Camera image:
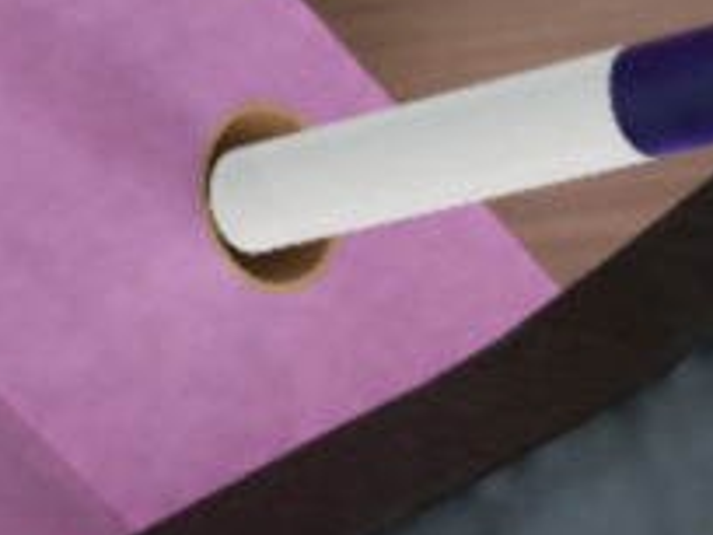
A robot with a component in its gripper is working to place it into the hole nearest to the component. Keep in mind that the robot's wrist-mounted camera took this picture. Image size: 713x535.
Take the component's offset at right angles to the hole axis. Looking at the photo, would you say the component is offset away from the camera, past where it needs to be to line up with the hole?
No
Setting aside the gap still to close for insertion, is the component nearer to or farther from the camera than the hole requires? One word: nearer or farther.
nearer
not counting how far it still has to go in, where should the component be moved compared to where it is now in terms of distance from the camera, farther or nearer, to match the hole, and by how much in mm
farther, 2.6 mm
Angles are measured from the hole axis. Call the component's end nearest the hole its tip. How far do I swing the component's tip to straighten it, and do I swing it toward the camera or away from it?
4°, away from the camera
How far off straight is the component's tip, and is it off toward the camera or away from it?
4°, toward the camera
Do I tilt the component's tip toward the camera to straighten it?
No.
